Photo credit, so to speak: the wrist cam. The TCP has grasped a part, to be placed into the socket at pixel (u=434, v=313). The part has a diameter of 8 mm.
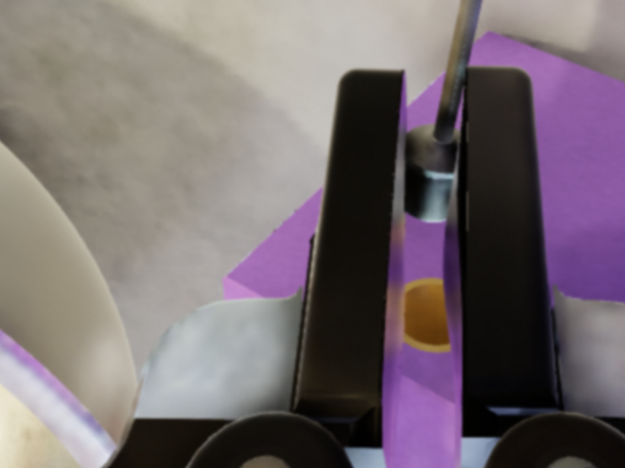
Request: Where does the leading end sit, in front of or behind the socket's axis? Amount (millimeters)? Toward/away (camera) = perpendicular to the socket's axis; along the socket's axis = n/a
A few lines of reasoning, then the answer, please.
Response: Leading end at (428, 201), socket at (434, 313)
Gap along the axis ≈ 27.6 mm
Pushed straight in, it lands at (412, 356)
Its miss has a component of 45.4 px toward the viewer
Scale that way ≈ 6.1 px/mm
Offset = 45.4 / 6.1 = 7.4 mm
So: 7.4 mm in front
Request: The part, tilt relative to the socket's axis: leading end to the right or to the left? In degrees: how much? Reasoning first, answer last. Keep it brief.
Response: Leading end at (428, 201)
20 mm back along its center line: (460, 52)
If it were straight, that would be at (444, 52)
The difference has a component of 15.8 px to the right
At about 10.3 px/mm, that's 15.8 / 10.3 = 1.5 mm
Its back end leans asin(1.5 / 20) = 4° that way, so its leading end points to the left
So: 4 deg left
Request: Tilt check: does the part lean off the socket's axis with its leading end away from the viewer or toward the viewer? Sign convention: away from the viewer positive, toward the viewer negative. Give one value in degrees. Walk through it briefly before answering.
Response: If it were straight, the part would be seen about 46° from end-on
It's seen about 48° from end-on
Its back end leans 48 - 46 = 2° away from the viewer, so its leading end points toward the viewer
So: -2
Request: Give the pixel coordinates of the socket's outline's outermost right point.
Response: (473, 318)
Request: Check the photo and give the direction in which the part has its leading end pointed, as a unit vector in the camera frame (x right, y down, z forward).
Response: [-0.15, 0.78, 0.60]
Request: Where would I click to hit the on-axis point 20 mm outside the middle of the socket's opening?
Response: (447, 207)
